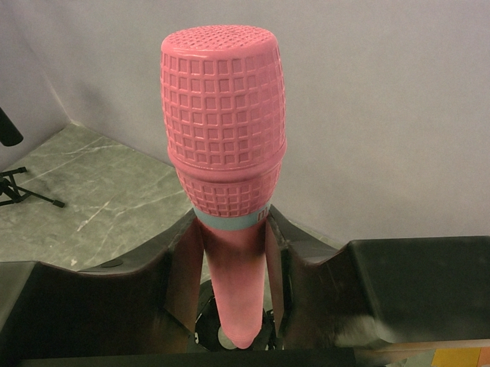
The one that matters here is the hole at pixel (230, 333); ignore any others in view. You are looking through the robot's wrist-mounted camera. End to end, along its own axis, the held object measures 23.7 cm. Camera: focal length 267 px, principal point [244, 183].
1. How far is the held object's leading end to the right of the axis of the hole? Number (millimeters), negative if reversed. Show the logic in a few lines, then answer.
Lower end at [242, 338], hole at [230, 333]
Gap along the axis ≈ 52.4 mm
Pushed straight in, it lands at [243, 345]
Its miss has a component of 13.1 px to the right
Scale that way ≈ 0.96 px/mm
Offset = 13.1 / 0.96 = 13.6 mm
Answer: 13.6
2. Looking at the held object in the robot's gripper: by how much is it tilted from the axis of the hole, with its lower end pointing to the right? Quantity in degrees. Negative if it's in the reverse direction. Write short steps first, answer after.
Lower end at [242, 338]
50 mm back along its center line: [240, 312]
If it were straight, that would be at [242, 329]
The difference has a component of 1.4 px to the left
At about 1.36 px/mm, that's 1.4 / 1.36 = 1.0 mm
Its tail end leans asin(1.0 / 50) = 1° that way, so its lower end points to the right
Answer: 1
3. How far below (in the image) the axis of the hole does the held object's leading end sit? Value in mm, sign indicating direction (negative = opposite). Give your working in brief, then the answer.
Lower end at [242, 338], hole at [230, 333]
Gap along the axis ≈ 52.4 mm
Pushed straight in, it lands at [243, 345]
Its miss has a component of 12.0 px toward the bottom of the picture
Scale that way ≈ 1.11 px/mm
Offset = 12.0 / 1.11 = 10.8 mm
Answer: 10.8
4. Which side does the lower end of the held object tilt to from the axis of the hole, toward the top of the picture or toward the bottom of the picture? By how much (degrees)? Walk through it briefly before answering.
Lower end at [242, 338]
50 mm back along its center line: [240, 312]
If it were straight, that would be at [242, 329]
The difference has a component of 16.9 px toward the top of the picture
At about 1.5 px/mm, that's 16.9 / 1.5 = 11.3 mm
Its tail end leans asin(11.3 / 50) = 13° that way, so its lower end points toward the bottom of the picture
Answer: down, 13°
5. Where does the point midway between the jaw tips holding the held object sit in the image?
[233, 201]
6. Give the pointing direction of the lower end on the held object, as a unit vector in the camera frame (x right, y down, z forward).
[0.02, 0.76, 0.64]
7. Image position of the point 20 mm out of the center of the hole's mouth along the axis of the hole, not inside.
[229, 330]
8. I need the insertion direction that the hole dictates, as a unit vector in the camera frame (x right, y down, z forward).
[0.00, 0.60, 0.80]
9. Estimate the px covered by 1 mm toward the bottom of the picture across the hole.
1.1
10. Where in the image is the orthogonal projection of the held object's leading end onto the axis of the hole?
[227, 324]
